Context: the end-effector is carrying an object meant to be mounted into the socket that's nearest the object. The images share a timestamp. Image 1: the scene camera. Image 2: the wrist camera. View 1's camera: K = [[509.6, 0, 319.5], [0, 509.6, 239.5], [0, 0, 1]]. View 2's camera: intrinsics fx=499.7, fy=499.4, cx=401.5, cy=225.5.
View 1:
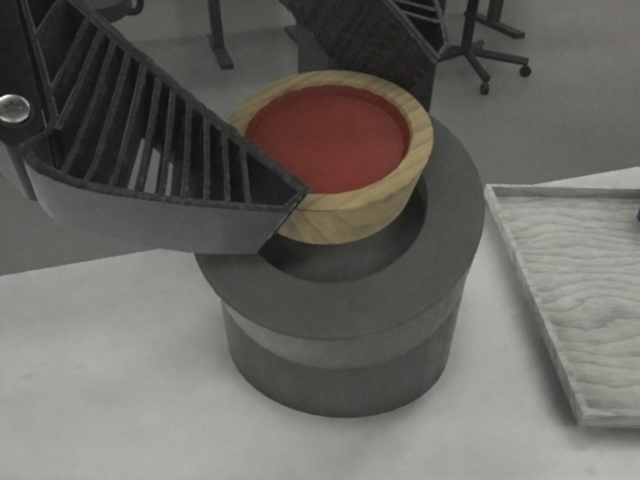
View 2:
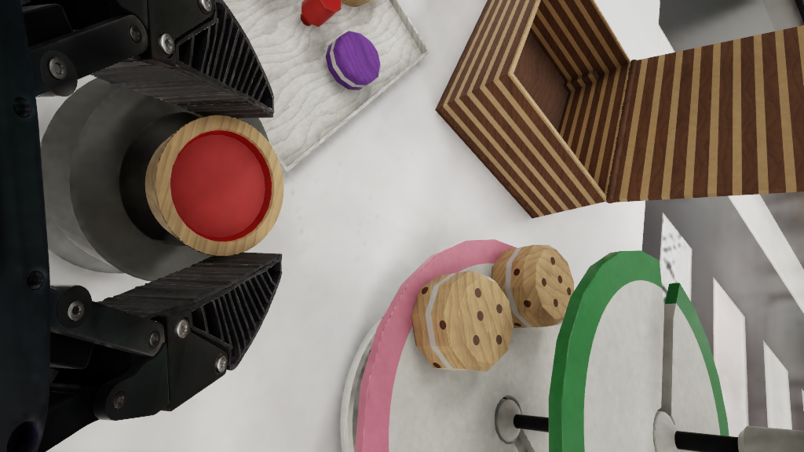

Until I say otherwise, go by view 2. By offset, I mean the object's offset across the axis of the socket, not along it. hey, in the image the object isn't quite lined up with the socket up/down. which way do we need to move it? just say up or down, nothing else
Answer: up

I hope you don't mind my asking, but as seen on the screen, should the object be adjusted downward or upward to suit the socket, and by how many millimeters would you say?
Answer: Upward, 0.9 mm

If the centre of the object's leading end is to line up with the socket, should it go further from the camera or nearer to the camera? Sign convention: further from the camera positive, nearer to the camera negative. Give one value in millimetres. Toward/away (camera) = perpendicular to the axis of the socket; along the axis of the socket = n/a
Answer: -0.4

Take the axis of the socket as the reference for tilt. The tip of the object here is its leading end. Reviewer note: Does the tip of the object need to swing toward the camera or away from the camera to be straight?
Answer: The tip needs to swing 6° toward the camera.
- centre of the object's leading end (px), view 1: [328, 180]
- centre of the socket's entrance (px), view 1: [332, 197]
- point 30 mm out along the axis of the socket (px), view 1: [323, 127]
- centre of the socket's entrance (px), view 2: [189, 180]
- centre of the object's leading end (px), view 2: [203, 186]
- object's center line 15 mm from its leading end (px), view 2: [223, 186]
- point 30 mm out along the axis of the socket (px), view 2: [234, 192]
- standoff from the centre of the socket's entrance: 9.6 mm
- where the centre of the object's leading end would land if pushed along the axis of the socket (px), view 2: [189, 182]
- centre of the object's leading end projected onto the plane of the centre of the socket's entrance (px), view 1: [331, 199]
